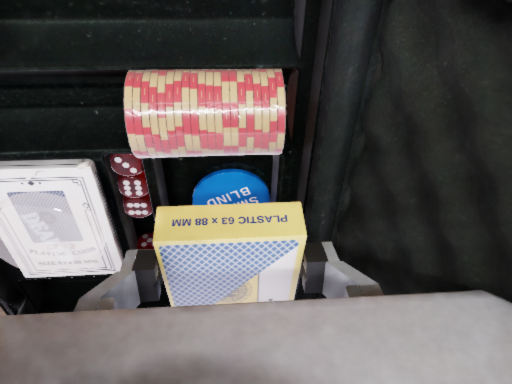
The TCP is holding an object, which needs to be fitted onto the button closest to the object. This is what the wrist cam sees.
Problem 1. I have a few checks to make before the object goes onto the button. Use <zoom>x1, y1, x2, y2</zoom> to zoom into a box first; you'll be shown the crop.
<zoom>100, 90, 330, 320</zoom>
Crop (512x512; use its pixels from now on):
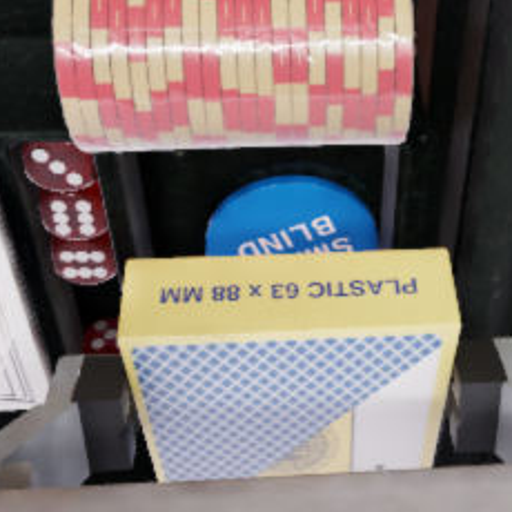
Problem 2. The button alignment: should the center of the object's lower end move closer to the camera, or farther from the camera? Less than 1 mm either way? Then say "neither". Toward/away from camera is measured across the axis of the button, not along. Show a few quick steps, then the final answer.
Leading end at (293, 374), button at (292, 250)
Gap along the axis ≈ 47.3 mm
Pushed straight on, it lands at (288, 239)
Its miss has a component of 10.7 px closer to the camera
Scale that way ≈ 2.59 px/mm
Offset = 10.7 / 2.59 = 4.1 mm
=> Farther
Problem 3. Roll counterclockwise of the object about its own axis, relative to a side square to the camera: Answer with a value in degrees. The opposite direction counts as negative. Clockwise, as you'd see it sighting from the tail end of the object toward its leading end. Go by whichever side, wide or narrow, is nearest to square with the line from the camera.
0
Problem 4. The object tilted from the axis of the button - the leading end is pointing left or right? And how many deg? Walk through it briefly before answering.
Leading end at (293, 374)
10 mm back along its center line: (294, 410)
If it were straight, that would be at (294, 408)
The difference has a component of 0.3 px left
At about 4.32 px/mm, that's 0.3 / 4.32 = 0.1 mm
Its tail end leans asin(0.1 / 10) = 1° that way, so its leading end points right
=> 1° right
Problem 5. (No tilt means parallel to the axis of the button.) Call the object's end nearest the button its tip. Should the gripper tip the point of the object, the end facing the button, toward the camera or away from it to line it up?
Away from it
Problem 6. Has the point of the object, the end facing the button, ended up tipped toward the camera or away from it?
Toward the camera
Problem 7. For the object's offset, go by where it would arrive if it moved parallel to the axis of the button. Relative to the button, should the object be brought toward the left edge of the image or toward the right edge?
It should be brought toward the right edge.
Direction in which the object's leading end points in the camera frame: [-0.07, -0.74, 0.67]
